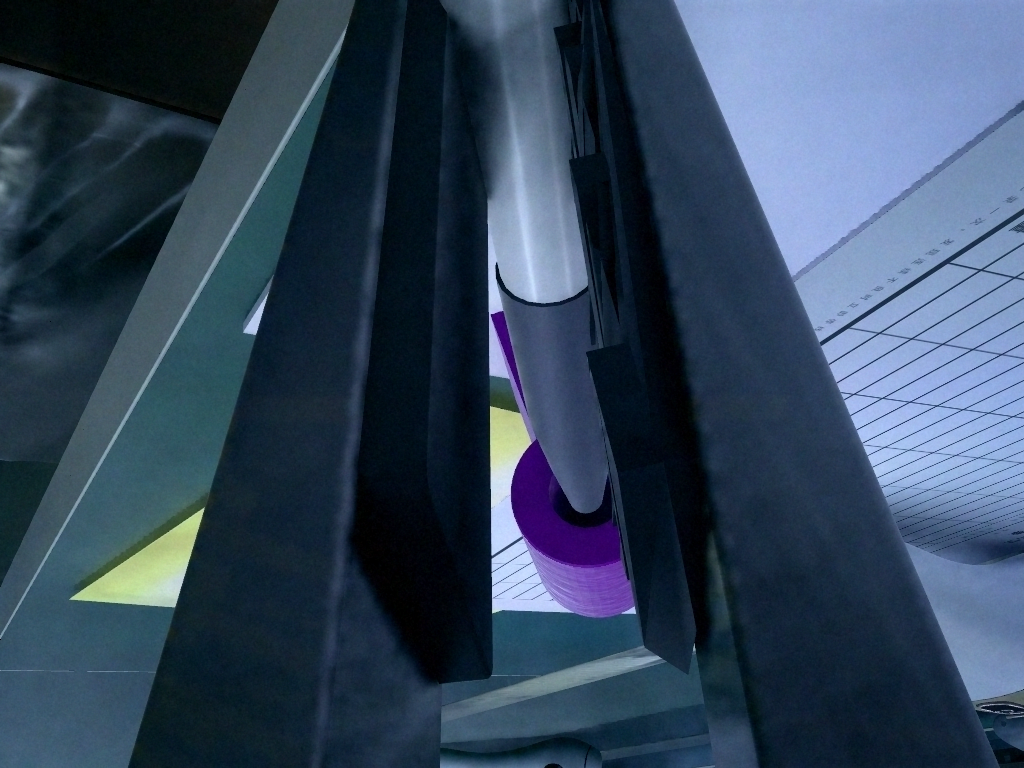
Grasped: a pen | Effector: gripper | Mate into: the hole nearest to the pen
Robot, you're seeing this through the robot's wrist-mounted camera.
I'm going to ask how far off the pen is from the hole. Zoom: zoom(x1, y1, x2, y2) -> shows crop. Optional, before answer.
zoom(390, 310, 740, 660)
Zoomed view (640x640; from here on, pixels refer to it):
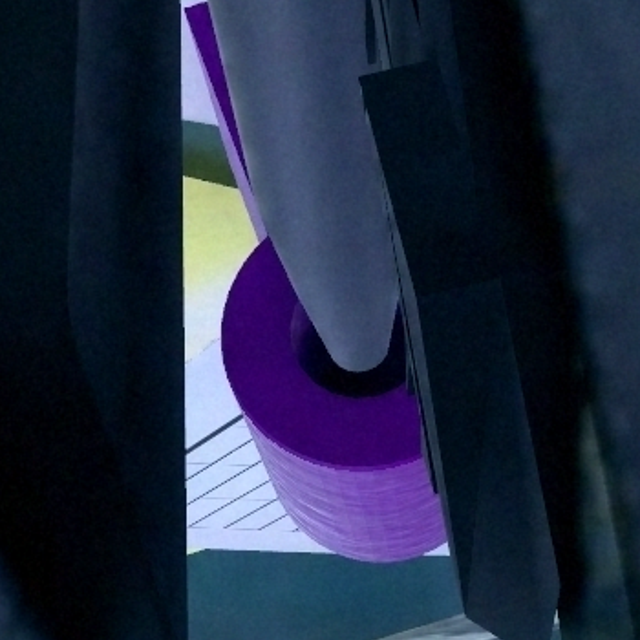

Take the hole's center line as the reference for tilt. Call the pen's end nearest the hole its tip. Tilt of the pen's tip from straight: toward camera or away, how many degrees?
Toward, 11.3°

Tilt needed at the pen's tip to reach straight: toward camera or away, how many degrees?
Away, 11.3°

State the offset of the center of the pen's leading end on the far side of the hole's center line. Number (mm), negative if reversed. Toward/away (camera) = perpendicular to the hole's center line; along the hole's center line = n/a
-5.8

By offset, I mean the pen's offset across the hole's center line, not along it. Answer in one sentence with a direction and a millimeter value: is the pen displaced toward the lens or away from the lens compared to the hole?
It is displaced 5.8 mm toward the lens.

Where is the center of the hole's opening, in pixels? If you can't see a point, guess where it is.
(359, 329)

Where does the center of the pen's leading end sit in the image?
(359, 346)

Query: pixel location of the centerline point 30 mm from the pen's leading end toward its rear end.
(322, 120)

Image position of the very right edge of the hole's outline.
(429, 318)

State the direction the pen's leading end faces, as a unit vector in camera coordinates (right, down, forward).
[0.14, 0.57, 0.81]

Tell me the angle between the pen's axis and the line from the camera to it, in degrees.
28.5°

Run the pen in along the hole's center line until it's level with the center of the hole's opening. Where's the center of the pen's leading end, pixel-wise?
(367, 396)

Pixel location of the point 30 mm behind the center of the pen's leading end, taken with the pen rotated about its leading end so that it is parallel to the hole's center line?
(333, 202)

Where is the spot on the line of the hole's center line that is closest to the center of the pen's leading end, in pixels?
(350, 275)
